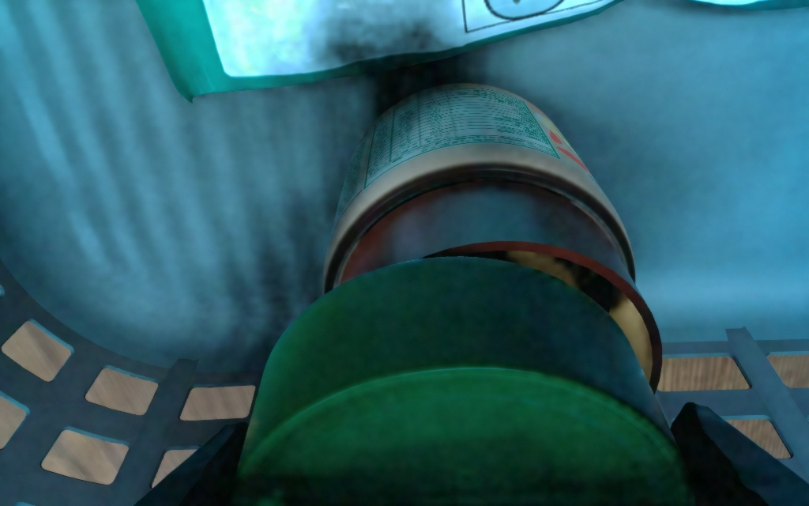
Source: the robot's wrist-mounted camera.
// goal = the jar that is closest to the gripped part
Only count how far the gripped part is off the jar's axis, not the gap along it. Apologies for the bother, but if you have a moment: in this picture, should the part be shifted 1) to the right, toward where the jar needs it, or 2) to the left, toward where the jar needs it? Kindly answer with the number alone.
1
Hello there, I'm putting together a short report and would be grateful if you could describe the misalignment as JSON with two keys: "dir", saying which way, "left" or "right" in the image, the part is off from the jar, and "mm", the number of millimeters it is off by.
{"dir": "left", "mm": 8.4}
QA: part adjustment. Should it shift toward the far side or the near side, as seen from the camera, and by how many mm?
Near side, 3.6 mm
